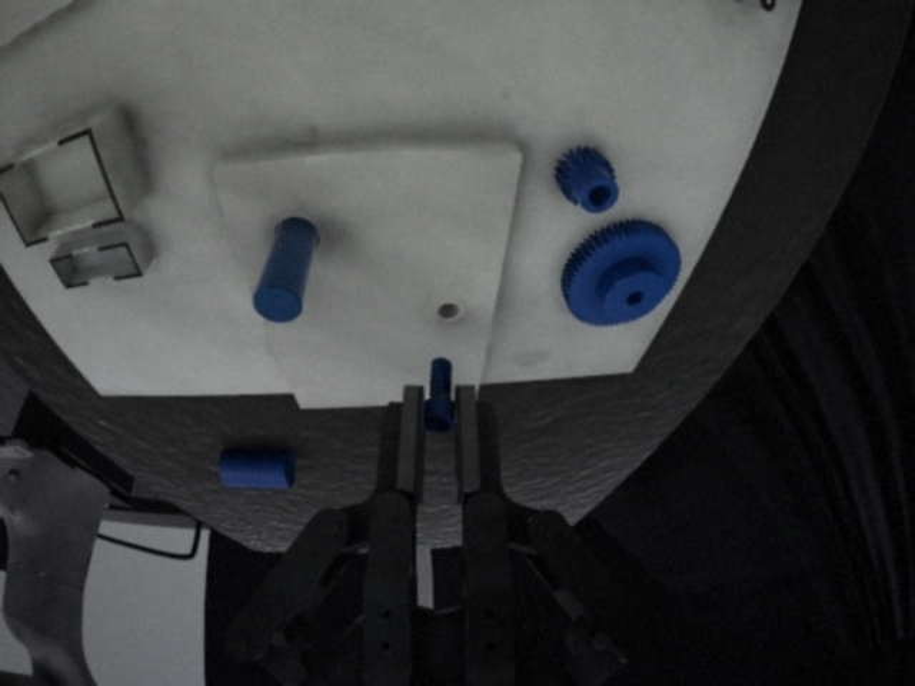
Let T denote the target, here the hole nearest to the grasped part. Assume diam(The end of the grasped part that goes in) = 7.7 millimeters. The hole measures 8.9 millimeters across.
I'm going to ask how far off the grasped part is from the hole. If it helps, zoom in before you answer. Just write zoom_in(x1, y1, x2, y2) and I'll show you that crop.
zoom_in(320, 290, 540, 510)
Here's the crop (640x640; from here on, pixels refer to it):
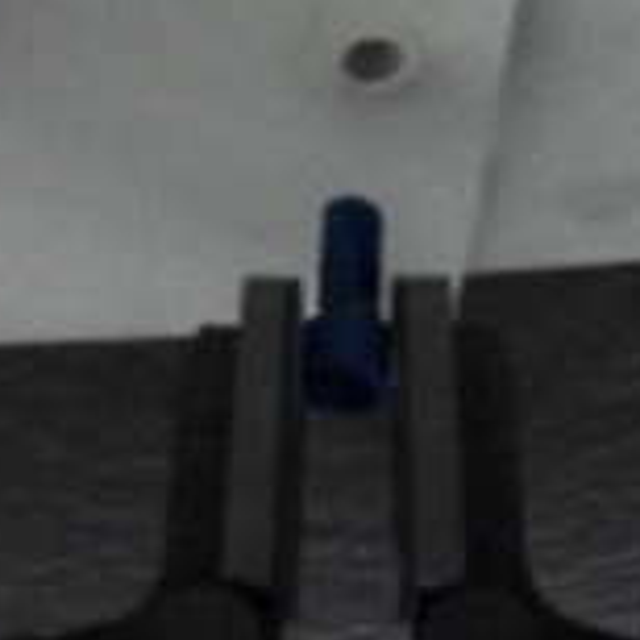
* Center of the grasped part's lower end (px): (352, 213)
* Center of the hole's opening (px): (373, 62)
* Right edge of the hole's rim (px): (403, 58)
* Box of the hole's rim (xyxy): [342, 40, 402, 82]
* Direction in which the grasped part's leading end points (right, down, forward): [0.01, -0.75, 0.66]
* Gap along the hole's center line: 30 mm
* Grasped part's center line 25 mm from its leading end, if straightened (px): (372, 381)
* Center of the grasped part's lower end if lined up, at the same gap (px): (396, 222)
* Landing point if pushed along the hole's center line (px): (333, 51)

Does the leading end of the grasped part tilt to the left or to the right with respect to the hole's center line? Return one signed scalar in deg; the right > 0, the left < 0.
+7

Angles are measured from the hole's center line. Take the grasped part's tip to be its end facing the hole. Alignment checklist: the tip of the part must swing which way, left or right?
left

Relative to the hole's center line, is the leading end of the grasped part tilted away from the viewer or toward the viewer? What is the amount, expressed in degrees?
Away, 2 degrees

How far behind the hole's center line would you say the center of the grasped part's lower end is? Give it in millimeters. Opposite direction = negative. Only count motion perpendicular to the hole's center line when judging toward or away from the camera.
-3

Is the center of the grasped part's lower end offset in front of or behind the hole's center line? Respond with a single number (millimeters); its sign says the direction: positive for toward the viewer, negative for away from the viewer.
+3
